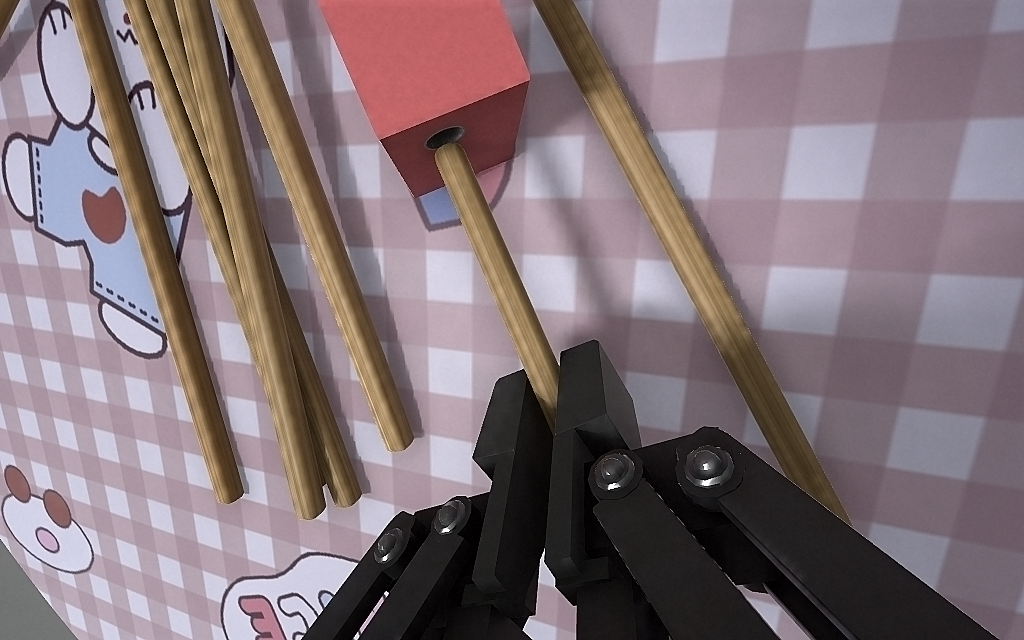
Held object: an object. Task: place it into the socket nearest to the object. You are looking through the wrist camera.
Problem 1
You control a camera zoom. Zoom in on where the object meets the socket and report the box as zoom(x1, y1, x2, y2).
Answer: zoom(310, 50, 540, 280)
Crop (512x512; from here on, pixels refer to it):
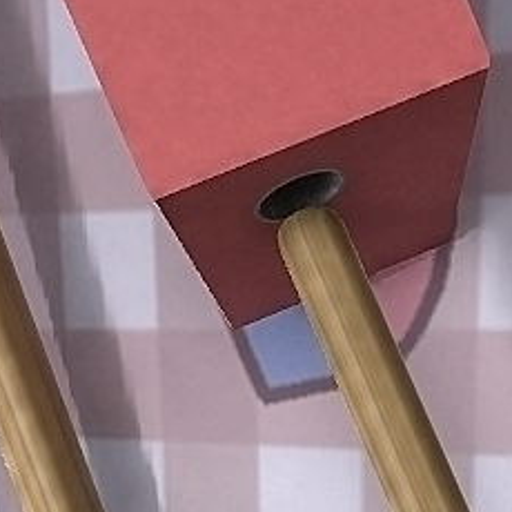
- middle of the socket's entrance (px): (300, 196)
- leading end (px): (303, 218)
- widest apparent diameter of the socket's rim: 90 px
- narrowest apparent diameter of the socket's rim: 35 px
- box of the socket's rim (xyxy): [258, 171, 341, 219]
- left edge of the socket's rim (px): (259, 214)
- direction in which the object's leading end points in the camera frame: [-0.40, -0.91, -0.08]
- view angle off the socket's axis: 69°

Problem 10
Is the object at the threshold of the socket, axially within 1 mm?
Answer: yes
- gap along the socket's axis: 0.3 mm
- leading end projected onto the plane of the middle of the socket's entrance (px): (302, 214)

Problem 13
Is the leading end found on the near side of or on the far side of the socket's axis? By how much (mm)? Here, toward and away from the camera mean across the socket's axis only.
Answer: 3.3 mm to the far side
